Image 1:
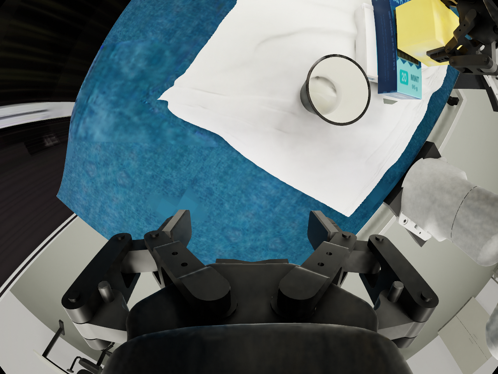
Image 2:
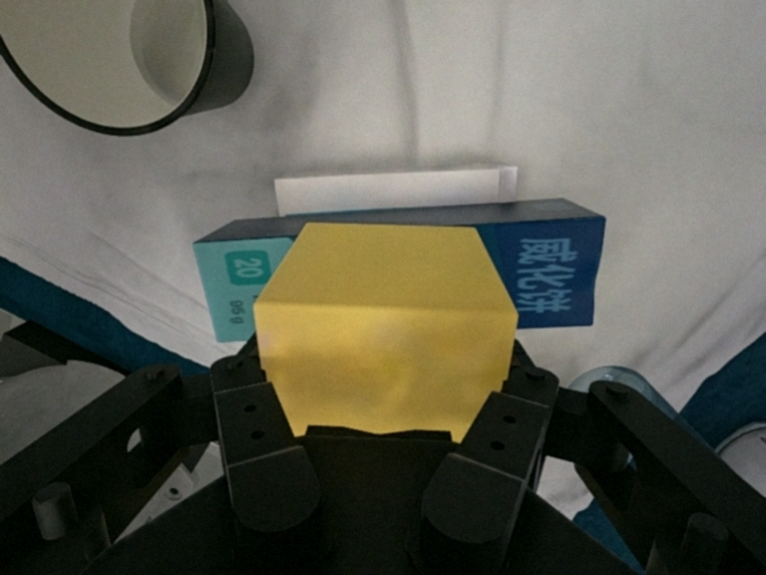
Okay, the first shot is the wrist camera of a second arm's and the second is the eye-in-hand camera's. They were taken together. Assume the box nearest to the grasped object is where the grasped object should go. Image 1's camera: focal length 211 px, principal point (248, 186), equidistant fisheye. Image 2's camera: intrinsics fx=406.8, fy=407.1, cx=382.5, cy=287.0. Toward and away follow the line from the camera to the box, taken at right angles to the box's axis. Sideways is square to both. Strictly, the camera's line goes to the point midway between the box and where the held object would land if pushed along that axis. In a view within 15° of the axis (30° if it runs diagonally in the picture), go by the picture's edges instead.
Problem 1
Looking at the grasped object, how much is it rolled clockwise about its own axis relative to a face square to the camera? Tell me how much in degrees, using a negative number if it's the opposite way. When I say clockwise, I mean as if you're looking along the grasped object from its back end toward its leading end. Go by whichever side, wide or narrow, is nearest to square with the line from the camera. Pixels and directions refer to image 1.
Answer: 36

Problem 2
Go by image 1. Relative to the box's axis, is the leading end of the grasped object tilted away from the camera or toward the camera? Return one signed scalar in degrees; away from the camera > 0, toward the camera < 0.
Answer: -4

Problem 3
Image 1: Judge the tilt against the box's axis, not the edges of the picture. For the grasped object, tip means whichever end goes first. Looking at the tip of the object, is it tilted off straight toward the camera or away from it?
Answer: Toward
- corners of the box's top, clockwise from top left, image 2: (190, 242), (608, 216), (594, 327), (216, 343)

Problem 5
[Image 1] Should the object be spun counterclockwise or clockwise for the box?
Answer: Counterclockwise
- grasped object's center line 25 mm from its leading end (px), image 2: (386, 328)
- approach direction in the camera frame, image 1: [-0.01, -0.33, 0.94]
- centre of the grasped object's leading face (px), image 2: (388, 298)
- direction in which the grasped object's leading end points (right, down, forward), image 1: [-0.09, -0.32, 0.94]
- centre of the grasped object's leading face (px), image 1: (413, 37)
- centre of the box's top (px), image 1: (407, 36)
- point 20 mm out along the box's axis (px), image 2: (394, 302)
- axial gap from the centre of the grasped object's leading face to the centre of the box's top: 11 mm
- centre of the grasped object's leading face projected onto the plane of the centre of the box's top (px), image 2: (388, 290)
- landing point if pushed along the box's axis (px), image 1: (408, 38)
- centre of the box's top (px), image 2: (395, 285)

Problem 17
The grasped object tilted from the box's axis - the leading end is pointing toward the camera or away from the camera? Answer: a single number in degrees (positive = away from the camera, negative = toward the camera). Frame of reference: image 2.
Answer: -5

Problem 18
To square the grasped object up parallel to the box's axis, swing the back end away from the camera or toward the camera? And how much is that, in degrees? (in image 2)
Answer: 5 degrees toward

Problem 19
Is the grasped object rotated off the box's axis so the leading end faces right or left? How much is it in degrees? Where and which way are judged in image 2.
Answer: 1 degree left
